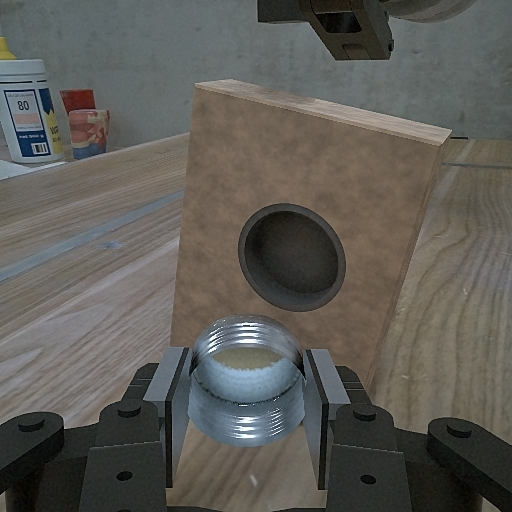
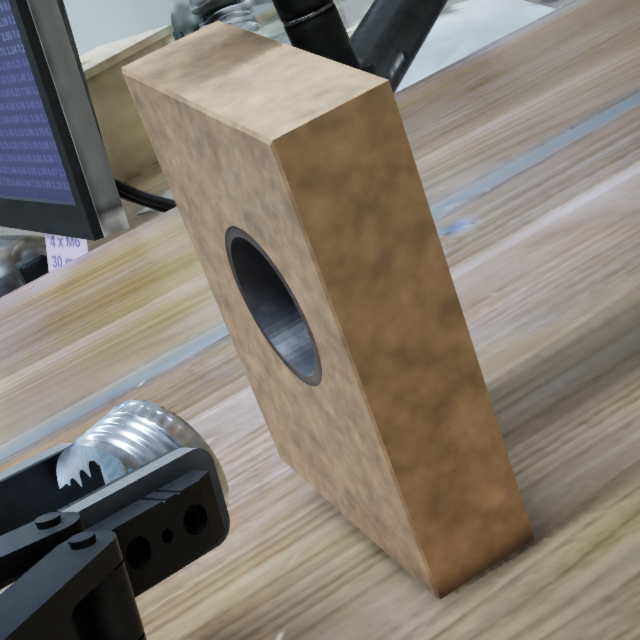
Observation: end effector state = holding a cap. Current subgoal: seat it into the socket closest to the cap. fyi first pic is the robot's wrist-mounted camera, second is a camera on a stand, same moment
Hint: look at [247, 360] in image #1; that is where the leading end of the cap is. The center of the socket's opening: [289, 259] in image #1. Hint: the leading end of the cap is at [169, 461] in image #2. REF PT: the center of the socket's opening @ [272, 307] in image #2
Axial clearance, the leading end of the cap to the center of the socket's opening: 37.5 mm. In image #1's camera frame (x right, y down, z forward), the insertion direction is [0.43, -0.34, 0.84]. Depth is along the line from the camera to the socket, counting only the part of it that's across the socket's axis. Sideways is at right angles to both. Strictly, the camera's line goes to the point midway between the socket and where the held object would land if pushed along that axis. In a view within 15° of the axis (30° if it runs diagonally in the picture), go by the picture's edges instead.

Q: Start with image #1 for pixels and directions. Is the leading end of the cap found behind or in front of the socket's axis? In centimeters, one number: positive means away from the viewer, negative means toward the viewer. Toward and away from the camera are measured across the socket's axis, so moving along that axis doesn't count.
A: 1.53
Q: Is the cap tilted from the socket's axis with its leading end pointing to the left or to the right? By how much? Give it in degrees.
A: 22° left
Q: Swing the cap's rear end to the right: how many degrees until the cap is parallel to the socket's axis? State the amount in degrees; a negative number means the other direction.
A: -22
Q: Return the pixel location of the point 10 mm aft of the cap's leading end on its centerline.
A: [246, 380]
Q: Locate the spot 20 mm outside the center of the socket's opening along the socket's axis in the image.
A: [266, 280]
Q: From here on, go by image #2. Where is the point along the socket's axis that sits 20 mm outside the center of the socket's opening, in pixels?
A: [198, 348]
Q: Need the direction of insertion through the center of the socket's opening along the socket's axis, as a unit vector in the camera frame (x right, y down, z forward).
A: [0.84, -0.47, 0.28]
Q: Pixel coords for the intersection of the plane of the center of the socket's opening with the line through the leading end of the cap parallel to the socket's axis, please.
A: [307, 381]
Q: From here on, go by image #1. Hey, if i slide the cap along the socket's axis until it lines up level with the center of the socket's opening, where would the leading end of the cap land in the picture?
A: [291, 309]
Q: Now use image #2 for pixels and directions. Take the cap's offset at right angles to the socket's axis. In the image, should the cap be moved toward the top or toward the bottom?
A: Top
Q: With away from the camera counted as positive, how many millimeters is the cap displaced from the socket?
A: 5.8 mm
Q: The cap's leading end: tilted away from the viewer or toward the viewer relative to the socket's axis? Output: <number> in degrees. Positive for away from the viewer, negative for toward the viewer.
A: 24
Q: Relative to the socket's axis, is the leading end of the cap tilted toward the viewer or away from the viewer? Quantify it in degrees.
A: 24° away
